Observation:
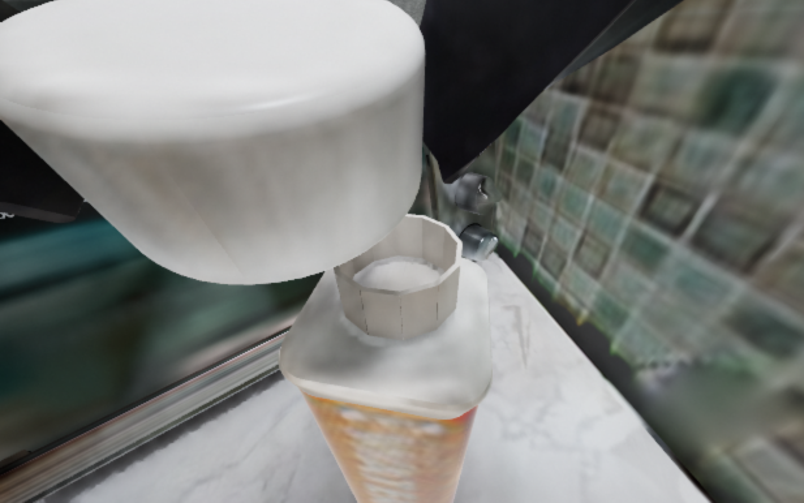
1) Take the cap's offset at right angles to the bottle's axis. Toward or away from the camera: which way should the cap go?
Away from the camera

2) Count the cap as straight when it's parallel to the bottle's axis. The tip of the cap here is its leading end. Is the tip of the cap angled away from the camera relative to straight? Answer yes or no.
yes

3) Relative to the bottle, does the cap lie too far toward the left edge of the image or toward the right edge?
It lies too far toward the left edge.
